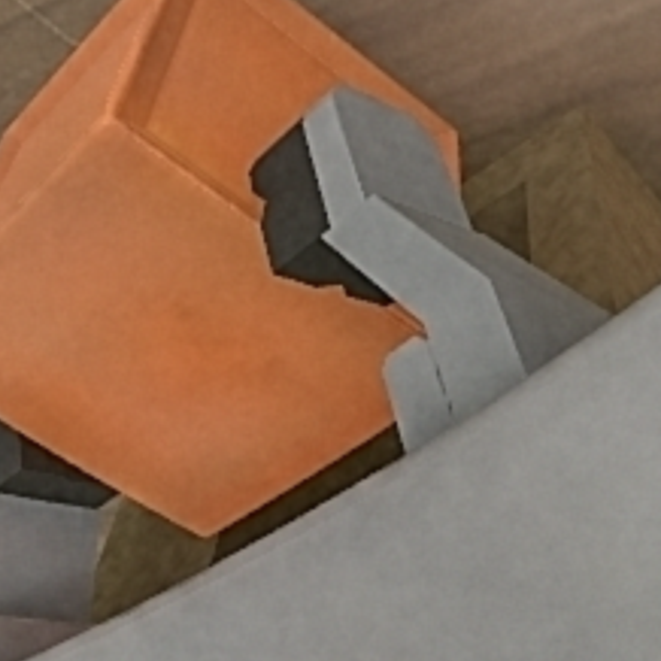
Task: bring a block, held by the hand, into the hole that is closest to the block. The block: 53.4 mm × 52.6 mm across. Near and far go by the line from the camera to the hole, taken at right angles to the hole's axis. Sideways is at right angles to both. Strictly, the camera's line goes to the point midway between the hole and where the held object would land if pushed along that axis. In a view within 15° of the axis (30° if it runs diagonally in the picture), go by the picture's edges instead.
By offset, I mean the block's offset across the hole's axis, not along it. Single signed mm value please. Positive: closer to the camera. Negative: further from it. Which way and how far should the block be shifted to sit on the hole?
-2
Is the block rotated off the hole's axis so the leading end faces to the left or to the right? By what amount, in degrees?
Right, 9°
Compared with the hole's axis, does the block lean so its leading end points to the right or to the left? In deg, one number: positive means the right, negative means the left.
+9
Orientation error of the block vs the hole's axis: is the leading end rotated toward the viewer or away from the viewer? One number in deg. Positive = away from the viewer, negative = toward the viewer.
+1
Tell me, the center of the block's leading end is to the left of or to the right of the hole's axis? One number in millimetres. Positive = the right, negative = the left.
0
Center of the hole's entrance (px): (377, 372)
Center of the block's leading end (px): (338, 333)
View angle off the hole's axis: 62°
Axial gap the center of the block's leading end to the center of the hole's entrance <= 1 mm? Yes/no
No
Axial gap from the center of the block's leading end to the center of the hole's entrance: 11 mm
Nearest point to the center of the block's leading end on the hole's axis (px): (333, 329)
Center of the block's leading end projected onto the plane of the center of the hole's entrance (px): (383, 376)
